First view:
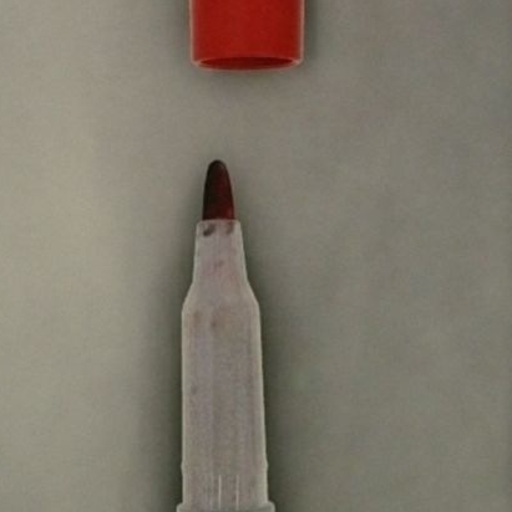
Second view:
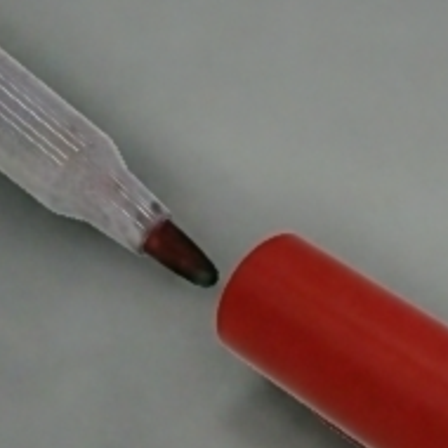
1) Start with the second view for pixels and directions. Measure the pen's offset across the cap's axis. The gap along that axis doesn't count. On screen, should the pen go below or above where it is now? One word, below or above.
above
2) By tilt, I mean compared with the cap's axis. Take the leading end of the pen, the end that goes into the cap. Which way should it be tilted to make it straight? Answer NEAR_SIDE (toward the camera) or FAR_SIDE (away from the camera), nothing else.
NEAR_SIDE
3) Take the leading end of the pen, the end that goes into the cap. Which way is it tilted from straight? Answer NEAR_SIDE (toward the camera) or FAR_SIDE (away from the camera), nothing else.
FAR_SIDE
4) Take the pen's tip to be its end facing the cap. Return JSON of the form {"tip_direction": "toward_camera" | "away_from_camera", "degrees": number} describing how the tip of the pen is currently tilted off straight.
{"tip_direction": "away_from_camera", "degrees": 11}
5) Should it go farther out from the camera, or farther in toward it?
Farther in toward the camera, 8 mm.
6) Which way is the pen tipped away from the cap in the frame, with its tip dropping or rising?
dropping
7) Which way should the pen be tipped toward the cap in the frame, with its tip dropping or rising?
rising
